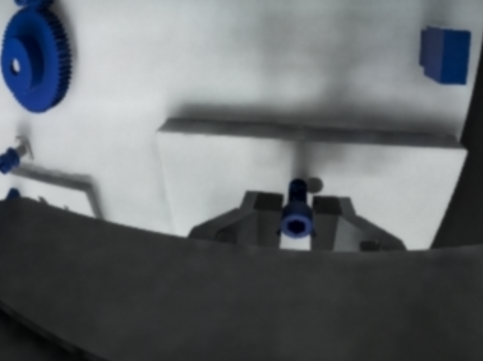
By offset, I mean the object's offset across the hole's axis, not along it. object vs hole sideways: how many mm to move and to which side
7.1 mm, right
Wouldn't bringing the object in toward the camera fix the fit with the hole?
No
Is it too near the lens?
Yes
